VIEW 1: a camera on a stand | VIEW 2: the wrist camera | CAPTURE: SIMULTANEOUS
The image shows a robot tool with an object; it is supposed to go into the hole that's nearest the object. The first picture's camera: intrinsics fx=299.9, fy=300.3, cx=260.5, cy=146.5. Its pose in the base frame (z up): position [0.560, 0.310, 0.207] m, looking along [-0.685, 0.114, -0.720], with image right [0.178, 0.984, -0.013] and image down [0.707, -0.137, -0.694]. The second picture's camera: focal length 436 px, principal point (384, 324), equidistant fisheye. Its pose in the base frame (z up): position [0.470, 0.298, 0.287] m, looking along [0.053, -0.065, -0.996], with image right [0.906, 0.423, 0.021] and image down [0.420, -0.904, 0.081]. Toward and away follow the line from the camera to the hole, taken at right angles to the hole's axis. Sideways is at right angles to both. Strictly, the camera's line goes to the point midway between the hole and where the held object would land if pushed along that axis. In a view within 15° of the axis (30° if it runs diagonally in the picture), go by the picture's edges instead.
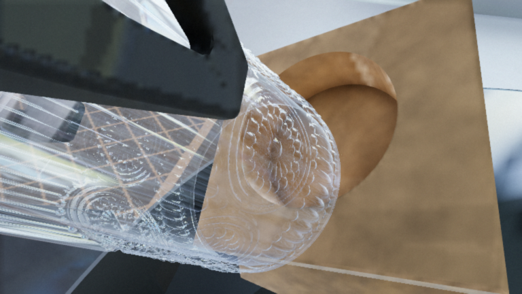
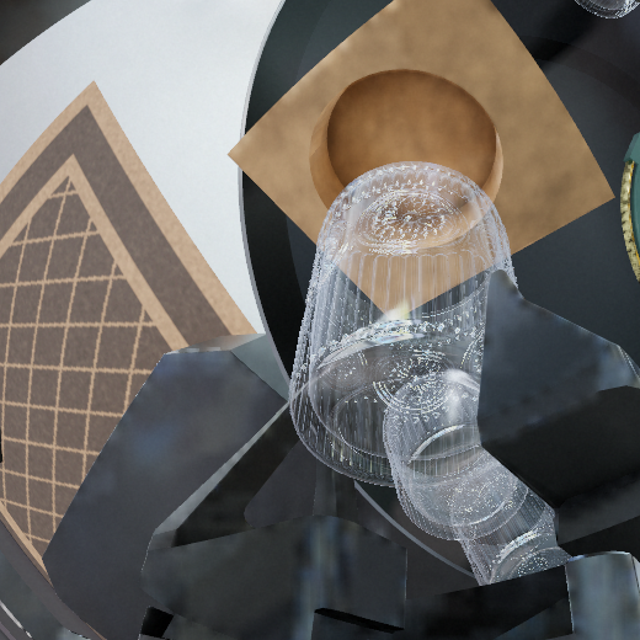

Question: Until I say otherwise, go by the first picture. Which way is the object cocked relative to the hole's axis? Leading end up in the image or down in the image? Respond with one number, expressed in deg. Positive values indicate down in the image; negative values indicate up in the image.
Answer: -1

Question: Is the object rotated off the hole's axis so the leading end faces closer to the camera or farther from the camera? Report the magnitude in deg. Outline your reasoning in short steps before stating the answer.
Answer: If it were straight, the object would be seen about 42° from end-on
It's seen about 37° from end-on
Its tail end leans 42 - 37 = 5° closer to the camera, so its leading end points farther from the camera
Answer: 5° farther

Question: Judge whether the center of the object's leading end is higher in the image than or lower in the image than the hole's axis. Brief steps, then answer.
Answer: Leading end at (256, 178), hole at (306, 123)
Gap along the axis ≈ 7.5 mm
Pushed straight in, it lands at (265, 183)
Its miss has a component of 73.0 px down in the image
Scale that way ≈ 2.13 px/mm
Offset = 73.0 / 2.13 = 34.3 mm
Answer: Lower
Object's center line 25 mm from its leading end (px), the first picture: (221, 161)
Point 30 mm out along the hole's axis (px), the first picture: (271, 89)
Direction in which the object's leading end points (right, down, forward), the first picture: [0.53, 0.35, 0.77]
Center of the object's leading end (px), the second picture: (412, 246)
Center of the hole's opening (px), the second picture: (404, 165)
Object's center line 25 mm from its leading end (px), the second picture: (413, 279)
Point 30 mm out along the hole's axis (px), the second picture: (395, 193)
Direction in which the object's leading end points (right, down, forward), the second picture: [0.05, -0.65, 0.76]
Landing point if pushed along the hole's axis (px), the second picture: (414, 238)

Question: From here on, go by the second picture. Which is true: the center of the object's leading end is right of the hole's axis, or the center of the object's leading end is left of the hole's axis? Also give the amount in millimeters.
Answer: 10.8 mm right

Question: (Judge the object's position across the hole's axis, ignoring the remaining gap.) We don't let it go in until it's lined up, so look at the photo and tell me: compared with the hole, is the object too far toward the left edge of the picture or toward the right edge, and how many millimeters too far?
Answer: Toward the right edge, 10.8 mm
